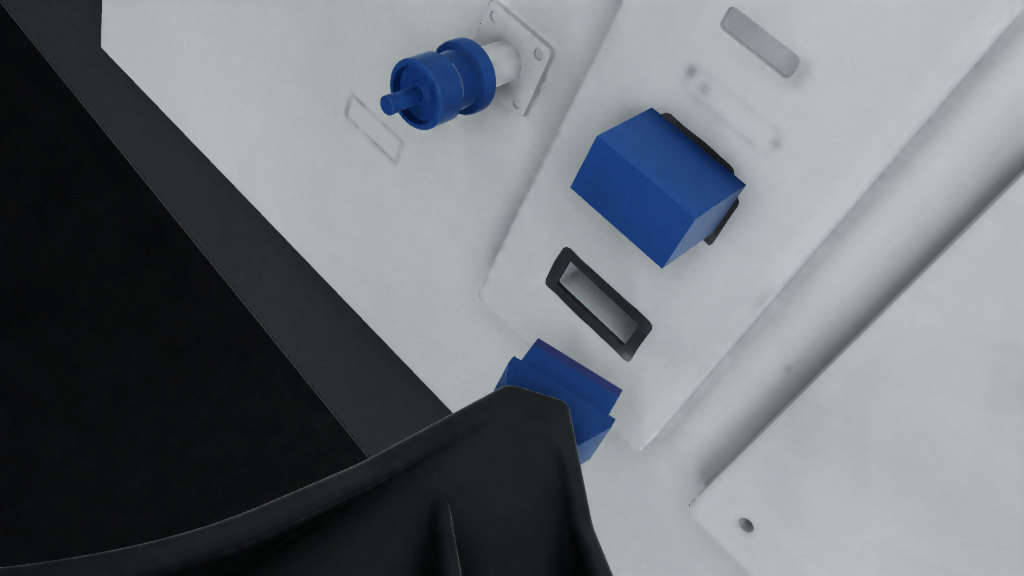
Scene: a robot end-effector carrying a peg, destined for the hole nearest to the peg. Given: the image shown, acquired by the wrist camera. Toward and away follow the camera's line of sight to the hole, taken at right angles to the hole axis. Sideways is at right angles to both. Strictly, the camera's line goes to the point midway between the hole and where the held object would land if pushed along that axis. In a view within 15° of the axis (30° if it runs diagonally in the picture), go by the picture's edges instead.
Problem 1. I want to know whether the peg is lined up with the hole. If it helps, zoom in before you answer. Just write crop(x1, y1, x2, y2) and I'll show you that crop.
crop(490, 200, 760, 470)
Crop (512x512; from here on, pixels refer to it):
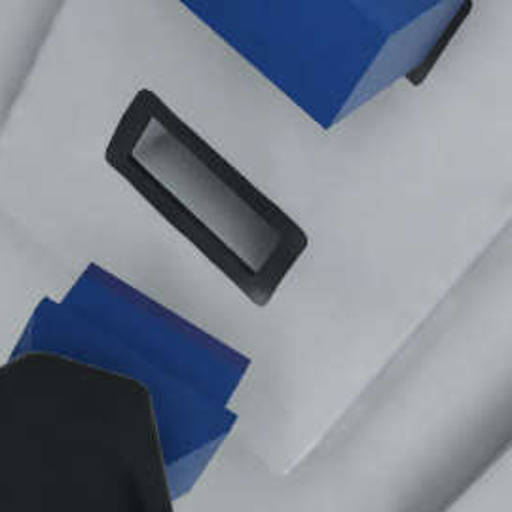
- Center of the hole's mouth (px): (201, 196)
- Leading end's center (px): (158, 332)
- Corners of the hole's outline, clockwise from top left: (150, 113), (283, 237), (253, 279), (124, 157)
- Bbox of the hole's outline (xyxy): [124, 113, 283, 279]
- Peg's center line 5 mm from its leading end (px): (139, 359)
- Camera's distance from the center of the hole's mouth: 19.0 cm
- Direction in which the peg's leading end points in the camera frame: [0.41, -0.46, 0.79]
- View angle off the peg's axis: 40°
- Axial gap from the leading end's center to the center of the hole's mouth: 17 mm
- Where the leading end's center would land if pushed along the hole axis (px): (251, 260)

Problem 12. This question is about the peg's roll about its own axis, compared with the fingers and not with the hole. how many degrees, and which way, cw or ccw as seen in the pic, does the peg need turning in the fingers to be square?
6° cw

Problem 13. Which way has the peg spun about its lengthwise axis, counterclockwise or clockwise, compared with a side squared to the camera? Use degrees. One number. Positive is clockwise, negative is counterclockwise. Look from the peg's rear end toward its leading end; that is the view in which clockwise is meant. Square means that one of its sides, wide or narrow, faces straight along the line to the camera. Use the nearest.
-3

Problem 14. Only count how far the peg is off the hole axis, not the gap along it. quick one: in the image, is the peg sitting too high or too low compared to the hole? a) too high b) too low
b

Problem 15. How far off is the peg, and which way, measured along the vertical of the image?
9 mm toward the bottom

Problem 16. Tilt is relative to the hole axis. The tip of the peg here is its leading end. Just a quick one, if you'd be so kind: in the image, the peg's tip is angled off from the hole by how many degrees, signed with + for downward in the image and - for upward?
-12°

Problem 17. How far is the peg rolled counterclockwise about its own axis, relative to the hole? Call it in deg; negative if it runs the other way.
4

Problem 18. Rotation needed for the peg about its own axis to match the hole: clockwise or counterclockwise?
Clockwise

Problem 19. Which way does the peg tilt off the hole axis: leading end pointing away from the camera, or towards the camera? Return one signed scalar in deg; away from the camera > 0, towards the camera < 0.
11

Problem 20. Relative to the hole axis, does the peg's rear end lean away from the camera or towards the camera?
Towards
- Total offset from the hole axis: 9 mm
